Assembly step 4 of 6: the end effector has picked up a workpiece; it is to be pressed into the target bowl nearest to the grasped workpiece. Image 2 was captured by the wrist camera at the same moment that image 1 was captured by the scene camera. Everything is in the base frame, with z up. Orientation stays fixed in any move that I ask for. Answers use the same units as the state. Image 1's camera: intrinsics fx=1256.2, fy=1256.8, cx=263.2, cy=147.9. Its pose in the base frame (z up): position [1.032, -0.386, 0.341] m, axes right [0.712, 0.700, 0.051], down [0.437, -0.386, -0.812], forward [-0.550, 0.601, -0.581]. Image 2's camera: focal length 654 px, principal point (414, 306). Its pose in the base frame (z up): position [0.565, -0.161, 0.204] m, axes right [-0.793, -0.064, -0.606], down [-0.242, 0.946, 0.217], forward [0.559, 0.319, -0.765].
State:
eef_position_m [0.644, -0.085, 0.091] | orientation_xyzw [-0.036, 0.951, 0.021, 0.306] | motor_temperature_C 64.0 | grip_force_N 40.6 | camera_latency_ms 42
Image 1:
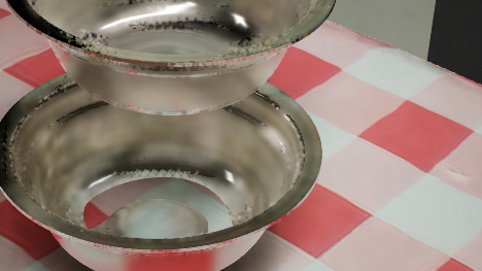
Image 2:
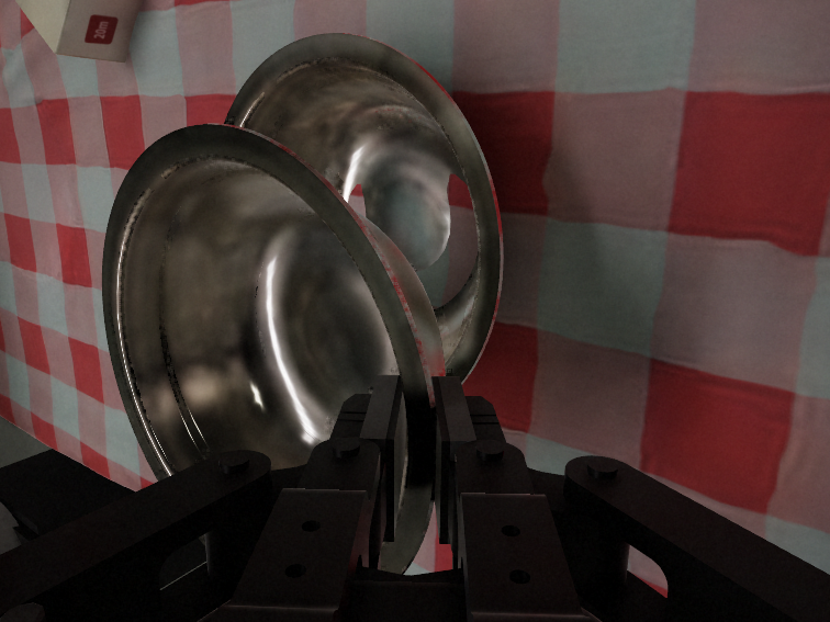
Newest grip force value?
40.6 N
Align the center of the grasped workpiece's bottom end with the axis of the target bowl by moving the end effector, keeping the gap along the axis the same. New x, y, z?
[0.665, -0.111, 0.091]
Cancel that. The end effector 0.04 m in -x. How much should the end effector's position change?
[-0.040, 0.000, 0.000]
